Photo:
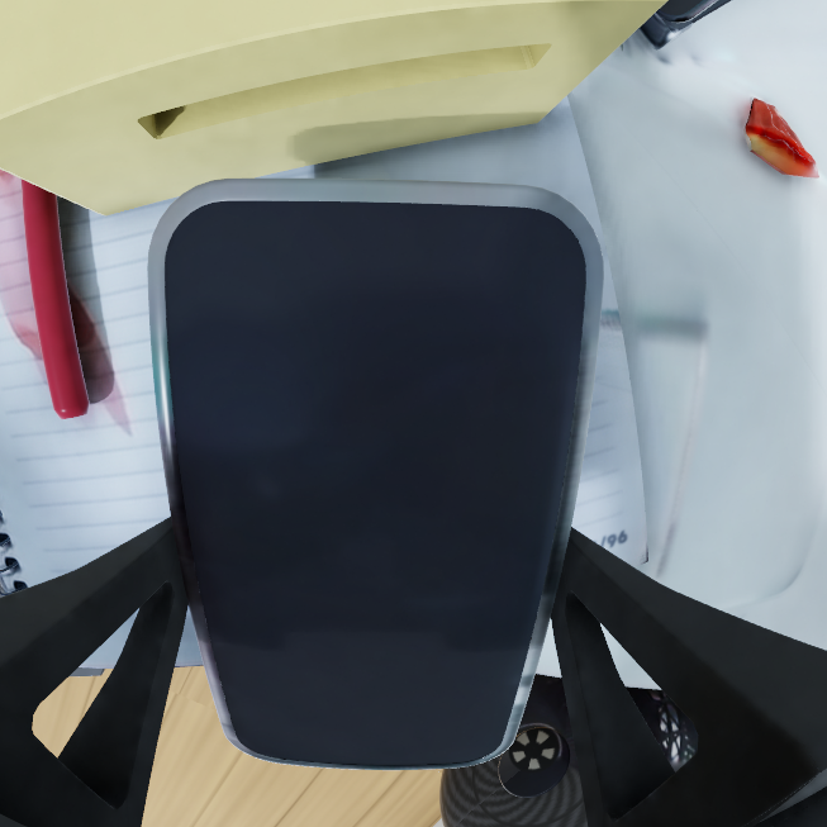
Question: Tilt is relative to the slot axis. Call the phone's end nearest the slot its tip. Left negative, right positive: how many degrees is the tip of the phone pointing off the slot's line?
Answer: 14.5°
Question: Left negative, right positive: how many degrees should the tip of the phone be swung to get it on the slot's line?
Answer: -14.5°
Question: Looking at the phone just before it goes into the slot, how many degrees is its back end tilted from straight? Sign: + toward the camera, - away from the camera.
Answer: -9.3°
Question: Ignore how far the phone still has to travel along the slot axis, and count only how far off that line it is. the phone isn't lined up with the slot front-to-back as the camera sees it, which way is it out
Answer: forward, toward the camera
